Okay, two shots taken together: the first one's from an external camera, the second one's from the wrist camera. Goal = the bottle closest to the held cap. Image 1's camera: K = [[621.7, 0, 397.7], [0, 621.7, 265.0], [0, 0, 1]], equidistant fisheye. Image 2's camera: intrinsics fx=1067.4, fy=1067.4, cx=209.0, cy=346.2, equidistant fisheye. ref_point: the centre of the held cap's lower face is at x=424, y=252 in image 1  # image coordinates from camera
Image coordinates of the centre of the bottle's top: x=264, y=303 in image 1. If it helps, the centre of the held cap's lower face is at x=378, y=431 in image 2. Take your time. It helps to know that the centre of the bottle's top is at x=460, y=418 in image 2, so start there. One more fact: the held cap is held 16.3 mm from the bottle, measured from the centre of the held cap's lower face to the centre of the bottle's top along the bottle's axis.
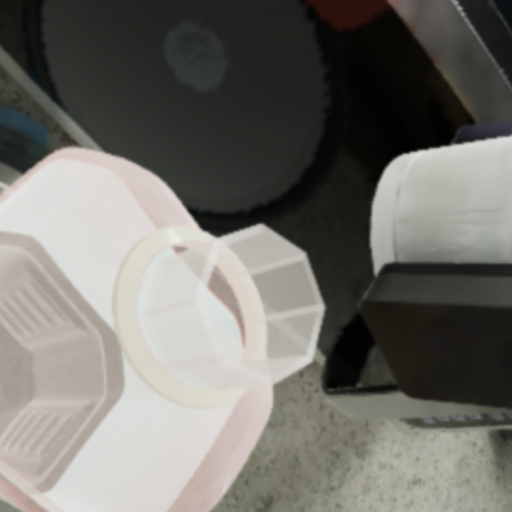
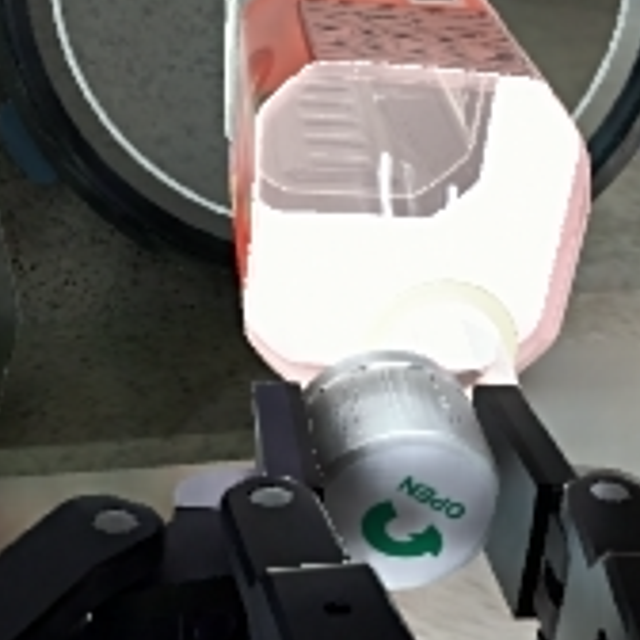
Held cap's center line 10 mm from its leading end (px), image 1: x=478, y=245
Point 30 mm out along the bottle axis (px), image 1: x=418, y=268
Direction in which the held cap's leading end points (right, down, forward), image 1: [-0.81, 0.09, 0.57]
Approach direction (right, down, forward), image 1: [-0.76, 0.18, 0.62]
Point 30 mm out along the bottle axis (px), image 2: x=491, y=534
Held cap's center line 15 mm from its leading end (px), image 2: x=391, y=485
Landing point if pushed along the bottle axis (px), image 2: x=367, y=372
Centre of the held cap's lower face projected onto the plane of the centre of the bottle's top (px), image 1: x=351, y=270
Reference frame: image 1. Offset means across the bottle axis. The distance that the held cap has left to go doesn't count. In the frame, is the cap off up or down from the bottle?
up
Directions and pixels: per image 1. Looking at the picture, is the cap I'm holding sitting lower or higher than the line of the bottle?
higher
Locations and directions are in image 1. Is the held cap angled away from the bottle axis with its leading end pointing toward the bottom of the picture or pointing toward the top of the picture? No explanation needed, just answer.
Up
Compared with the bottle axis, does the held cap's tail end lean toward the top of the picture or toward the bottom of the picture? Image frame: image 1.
Down
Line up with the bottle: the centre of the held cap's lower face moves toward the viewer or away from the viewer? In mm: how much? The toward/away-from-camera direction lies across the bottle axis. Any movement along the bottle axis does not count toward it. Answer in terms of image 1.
21.0 mm toward
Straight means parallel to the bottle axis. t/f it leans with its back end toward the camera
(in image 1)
false
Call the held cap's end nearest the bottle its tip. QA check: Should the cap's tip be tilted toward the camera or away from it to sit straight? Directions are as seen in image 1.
The tip should be tilted 3° away from the camera.
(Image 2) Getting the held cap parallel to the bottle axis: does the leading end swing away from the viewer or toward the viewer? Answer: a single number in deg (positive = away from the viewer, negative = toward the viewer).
-6
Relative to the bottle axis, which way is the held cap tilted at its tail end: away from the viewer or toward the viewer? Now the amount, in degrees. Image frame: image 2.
6° toward
